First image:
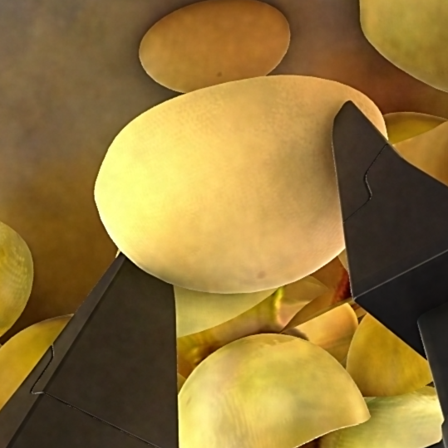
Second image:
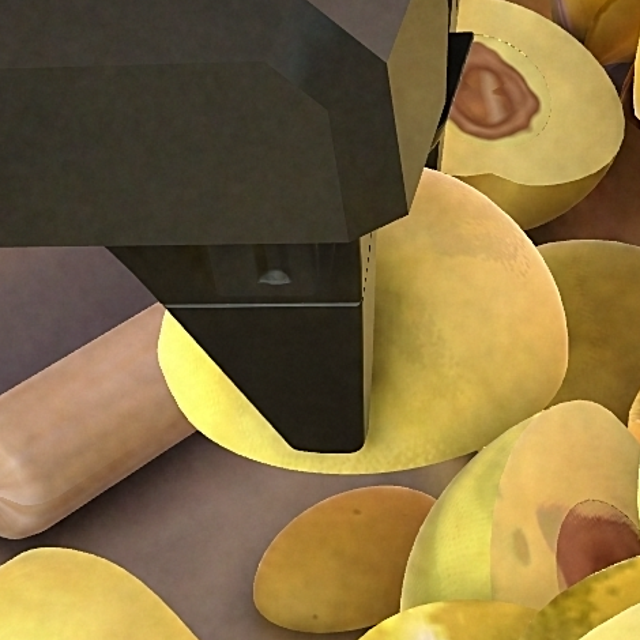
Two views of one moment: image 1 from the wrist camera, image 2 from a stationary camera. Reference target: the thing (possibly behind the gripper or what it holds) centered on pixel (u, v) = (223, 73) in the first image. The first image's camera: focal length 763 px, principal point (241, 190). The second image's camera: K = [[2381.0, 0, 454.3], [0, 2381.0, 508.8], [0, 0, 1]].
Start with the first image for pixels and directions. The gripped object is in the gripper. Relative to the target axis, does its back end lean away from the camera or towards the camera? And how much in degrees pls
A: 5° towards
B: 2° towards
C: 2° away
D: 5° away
D
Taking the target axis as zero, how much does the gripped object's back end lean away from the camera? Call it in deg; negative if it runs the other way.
5
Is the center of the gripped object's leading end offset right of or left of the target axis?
Left
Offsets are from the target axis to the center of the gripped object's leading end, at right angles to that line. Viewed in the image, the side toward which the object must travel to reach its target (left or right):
Right
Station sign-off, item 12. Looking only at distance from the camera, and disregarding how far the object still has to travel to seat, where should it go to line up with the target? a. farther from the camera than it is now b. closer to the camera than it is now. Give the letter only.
b
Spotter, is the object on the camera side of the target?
No
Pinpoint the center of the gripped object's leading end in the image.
(241, 168)
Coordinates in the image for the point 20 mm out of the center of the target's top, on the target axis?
(238, 124)
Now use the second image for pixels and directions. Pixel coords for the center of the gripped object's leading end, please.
(367, 354)
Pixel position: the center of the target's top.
(362, 511)
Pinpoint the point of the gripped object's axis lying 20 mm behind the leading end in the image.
(378, 248)
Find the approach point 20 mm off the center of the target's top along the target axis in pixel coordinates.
(364, 410)
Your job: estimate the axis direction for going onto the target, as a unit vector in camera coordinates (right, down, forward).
[-0.04, 0.82, 0.57]
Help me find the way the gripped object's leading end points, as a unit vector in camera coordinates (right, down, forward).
[-0.11, 0.78, 0.61]
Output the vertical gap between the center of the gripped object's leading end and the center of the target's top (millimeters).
32.4 mm
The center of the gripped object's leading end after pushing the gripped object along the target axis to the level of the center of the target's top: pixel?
(363, 521)
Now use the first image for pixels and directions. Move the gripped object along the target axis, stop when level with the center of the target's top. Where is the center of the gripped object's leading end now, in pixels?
(216, 82)
